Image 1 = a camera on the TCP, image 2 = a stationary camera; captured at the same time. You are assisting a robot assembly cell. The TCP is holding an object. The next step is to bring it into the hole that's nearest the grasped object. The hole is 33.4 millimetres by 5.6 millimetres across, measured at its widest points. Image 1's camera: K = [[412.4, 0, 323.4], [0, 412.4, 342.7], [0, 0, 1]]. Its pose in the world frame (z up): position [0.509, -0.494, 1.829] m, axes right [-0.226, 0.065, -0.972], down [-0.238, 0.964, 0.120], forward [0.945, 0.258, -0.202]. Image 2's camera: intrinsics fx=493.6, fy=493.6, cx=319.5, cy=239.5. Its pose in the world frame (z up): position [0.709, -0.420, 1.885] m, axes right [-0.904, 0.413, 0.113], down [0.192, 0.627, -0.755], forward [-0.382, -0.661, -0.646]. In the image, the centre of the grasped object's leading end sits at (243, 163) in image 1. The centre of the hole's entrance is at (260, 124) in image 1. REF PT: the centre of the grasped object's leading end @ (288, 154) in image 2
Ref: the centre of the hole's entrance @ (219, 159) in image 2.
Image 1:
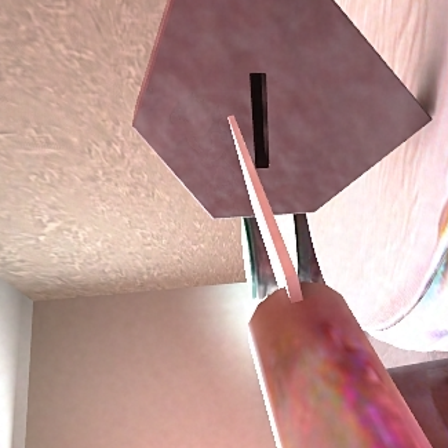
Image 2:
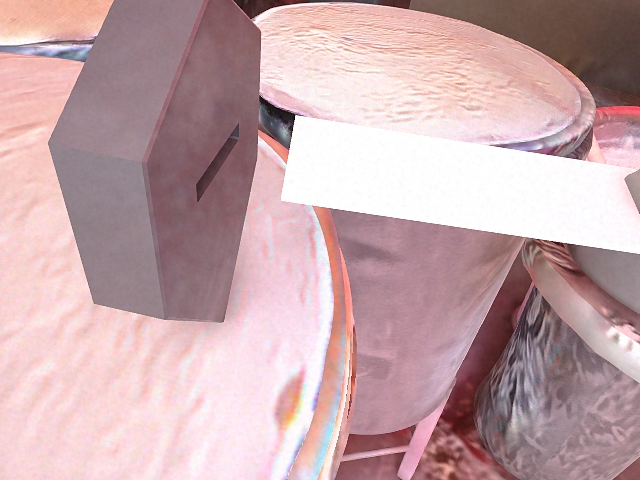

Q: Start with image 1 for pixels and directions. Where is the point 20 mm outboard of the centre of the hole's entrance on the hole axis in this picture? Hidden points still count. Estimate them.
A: (267, 149)
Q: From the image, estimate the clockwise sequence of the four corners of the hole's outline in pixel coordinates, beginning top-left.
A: (249, 72), (266, 72), (269, 167), (255, 168)
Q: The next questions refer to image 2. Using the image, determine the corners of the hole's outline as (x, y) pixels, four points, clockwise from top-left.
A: (239, 122), (239, 139), (197, 203), (196, 184)
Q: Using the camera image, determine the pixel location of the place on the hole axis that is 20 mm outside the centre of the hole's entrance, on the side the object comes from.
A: (291, 174)
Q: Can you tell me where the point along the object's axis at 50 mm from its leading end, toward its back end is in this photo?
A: (481, 187)
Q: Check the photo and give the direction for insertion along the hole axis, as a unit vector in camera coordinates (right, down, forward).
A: [-0.98, -0.21, 0.07]
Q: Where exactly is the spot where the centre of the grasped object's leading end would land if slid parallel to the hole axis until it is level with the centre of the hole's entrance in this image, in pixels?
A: (212, 139)
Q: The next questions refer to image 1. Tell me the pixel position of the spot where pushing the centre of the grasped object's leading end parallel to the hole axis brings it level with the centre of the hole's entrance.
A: (238, 137)
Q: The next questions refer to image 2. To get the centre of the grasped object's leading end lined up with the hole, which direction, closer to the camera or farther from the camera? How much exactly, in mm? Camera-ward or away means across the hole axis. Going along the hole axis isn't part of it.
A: farther, 8.5 mm
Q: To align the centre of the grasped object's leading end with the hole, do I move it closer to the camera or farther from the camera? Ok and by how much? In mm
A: farther, 8.5 mm
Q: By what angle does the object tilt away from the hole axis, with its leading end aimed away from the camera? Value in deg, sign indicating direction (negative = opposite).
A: -8.2
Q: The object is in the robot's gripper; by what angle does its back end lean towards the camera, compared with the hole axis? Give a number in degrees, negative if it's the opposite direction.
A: -8.2
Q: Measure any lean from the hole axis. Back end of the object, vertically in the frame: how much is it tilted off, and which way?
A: 1.9°, up
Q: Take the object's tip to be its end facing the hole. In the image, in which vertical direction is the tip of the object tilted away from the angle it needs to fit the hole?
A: Down
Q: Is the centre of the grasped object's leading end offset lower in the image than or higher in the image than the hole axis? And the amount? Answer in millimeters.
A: higher, 4.7 mm
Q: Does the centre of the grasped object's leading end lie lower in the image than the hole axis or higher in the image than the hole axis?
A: higher
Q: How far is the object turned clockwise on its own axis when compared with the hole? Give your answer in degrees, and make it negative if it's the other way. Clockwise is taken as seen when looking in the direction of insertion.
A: -10.0
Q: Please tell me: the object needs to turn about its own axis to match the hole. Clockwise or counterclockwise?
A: clockwise
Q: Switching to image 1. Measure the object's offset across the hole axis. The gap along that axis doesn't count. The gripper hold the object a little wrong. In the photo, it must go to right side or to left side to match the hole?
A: Right side
